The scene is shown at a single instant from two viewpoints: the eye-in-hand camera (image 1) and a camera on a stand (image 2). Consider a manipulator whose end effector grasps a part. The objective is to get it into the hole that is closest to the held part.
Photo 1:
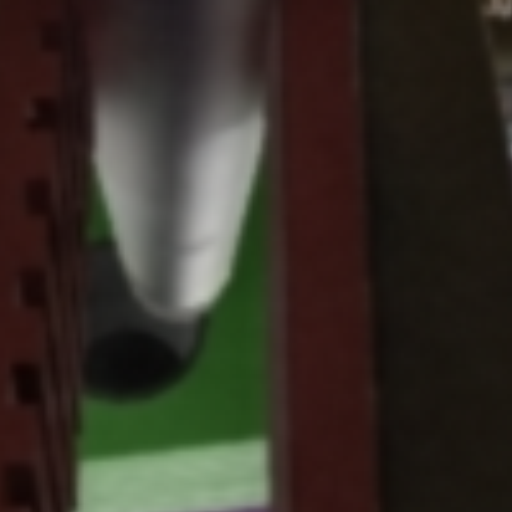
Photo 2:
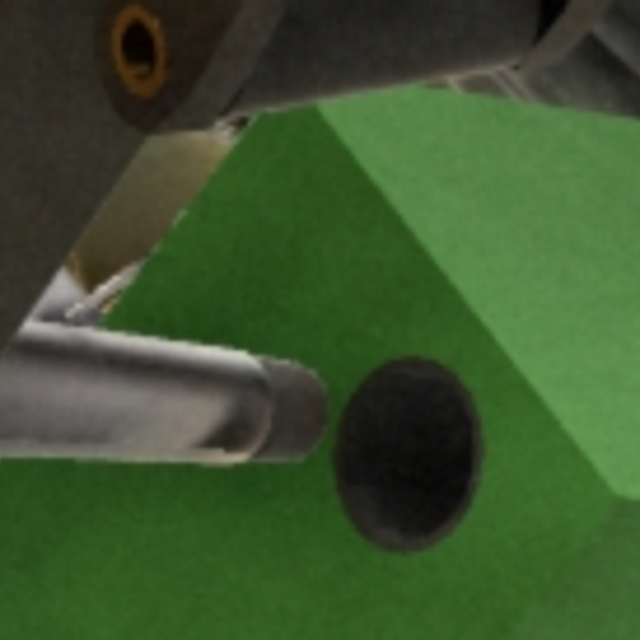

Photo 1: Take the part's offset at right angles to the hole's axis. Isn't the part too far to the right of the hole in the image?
Yes

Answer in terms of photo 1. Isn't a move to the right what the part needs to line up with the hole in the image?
No

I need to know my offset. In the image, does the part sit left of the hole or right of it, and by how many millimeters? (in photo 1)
Right of it, 4.7 mm

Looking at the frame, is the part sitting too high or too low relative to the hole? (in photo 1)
Too high

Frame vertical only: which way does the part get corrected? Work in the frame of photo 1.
Toward the bottom
